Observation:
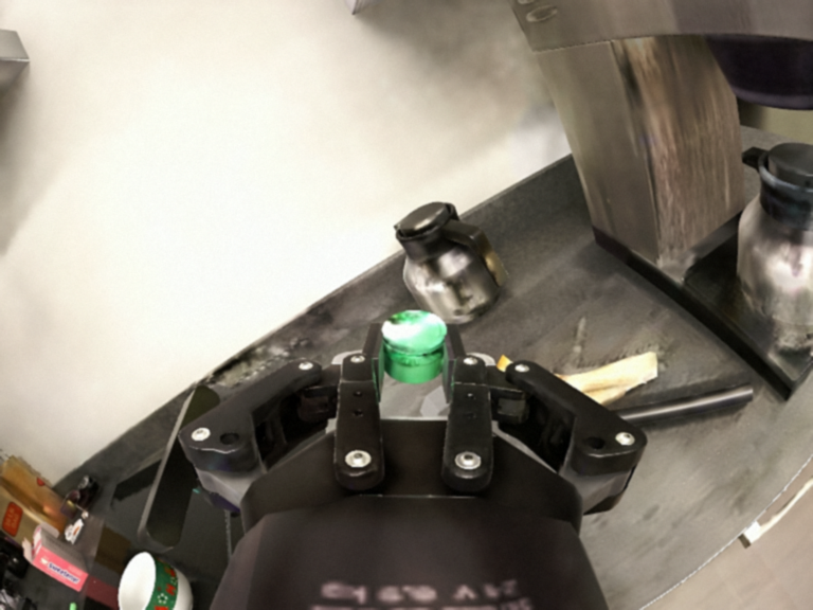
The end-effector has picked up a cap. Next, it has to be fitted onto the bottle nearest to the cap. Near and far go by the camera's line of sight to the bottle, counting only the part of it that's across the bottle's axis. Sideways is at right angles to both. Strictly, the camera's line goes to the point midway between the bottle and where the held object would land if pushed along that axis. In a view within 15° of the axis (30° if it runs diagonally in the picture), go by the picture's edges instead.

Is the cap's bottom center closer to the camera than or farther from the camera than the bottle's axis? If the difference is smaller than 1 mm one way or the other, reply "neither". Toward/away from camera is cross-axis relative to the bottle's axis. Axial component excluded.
Farther
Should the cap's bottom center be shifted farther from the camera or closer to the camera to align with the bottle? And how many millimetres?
4 mm closer
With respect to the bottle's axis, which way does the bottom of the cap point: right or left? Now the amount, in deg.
24.9° left
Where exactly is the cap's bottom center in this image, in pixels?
(413, 361)
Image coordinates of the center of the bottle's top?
(441, 403)
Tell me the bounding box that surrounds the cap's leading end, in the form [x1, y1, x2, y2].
[382, 340, 445, 384]
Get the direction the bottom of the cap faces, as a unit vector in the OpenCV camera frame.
[0.01, 0.82, 0.57]
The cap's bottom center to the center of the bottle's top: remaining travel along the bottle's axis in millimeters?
31 mm
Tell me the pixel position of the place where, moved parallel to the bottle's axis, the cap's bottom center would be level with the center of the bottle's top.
(439, 397)
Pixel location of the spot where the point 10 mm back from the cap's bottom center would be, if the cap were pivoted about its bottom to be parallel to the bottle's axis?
(403, 347)
